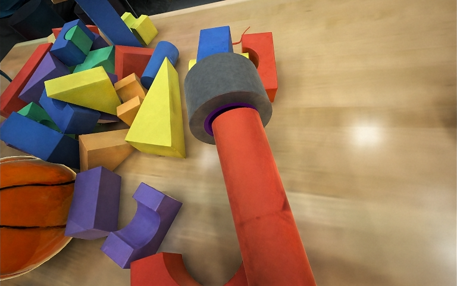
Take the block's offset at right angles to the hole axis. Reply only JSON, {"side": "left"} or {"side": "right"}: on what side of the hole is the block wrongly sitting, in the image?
{"side": "right"}

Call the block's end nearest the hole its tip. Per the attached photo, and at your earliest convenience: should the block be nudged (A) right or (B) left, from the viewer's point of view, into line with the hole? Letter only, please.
B

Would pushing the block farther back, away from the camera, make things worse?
No

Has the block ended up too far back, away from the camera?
No

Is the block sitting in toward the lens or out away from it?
in

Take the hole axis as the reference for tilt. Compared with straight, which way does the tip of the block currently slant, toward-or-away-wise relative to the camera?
Toward the camera

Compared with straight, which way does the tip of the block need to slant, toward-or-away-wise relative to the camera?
Away from the camera
